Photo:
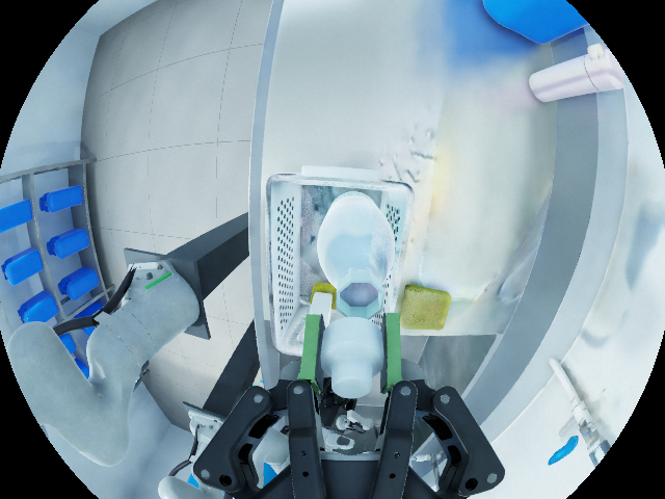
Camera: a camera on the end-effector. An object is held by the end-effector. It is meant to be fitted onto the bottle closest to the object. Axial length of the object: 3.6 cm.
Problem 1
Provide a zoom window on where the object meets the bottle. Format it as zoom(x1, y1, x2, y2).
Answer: zoom(260, 240, 430, 410)
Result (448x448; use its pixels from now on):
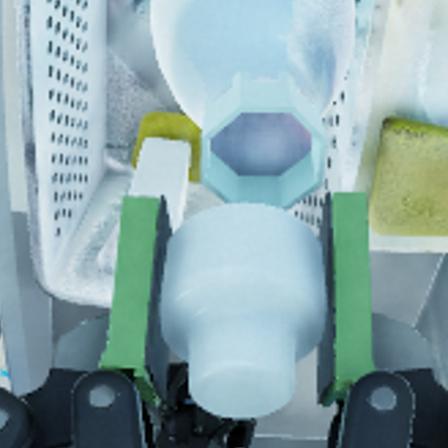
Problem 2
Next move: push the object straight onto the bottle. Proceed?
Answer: No. Swing the object's tail end 3° closer to the camera, pivoting on its leading end. Move the object 4.9 mm right and 18.9 mm closer to the camera. Then guide it straight on.
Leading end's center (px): [243, 259]
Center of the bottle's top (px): [263, 163]
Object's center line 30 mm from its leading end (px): [242, 369]
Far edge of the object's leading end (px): [245, 311]
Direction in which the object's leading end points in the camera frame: [0.07, -0.38, 0.92]
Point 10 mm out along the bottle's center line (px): [265, 189]
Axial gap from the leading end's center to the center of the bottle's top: 10.1 mm
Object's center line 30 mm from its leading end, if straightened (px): [243, 364]
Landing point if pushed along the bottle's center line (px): [243, 231]
